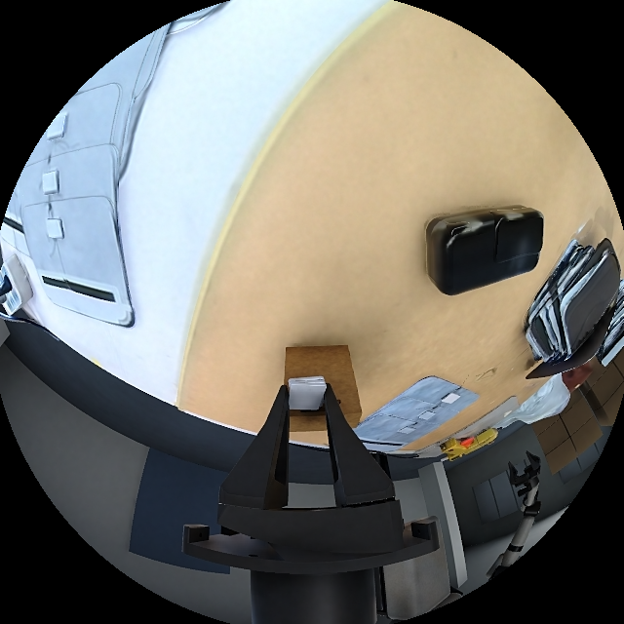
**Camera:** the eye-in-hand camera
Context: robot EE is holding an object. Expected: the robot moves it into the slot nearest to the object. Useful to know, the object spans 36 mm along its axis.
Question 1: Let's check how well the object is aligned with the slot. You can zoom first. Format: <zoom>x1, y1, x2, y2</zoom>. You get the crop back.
<zoom>260, 320, 380, 440</zoom>
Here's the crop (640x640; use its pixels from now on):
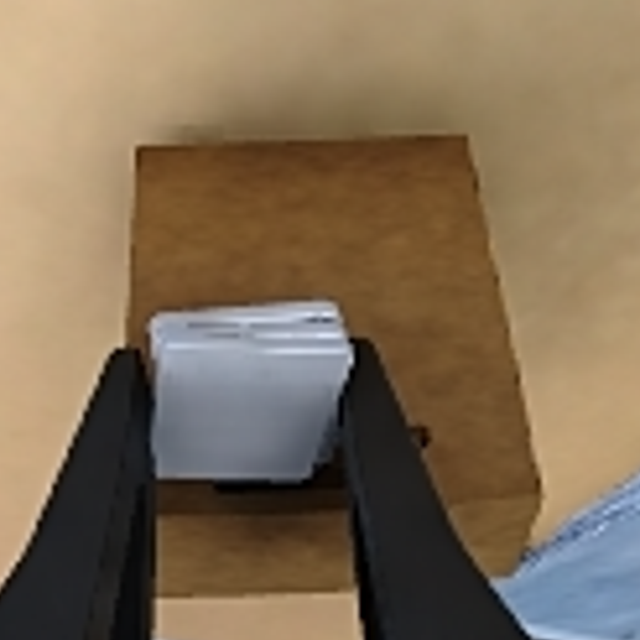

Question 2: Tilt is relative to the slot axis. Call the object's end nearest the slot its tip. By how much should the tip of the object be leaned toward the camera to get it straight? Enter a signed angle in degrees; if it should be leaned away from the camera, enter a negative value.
4°

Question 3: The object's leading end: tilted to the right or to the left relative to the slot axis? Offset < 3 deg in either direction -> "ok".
ok

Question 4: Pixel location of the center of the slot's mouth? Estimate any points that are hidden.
(323, 459)

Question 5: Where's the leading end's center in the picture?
(251, 462)

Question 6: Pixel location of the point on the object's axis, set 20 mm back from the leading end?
(249, 391)

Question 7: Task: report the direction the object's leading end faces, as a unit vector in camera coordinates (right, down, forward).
[-0.01, 0.76, 0.65]

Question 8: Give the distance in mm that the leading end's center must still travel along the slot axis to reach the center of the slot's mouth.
0.1 mm

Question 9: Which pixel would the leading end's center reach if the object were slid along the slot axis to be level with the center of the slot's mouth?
(251, 463)
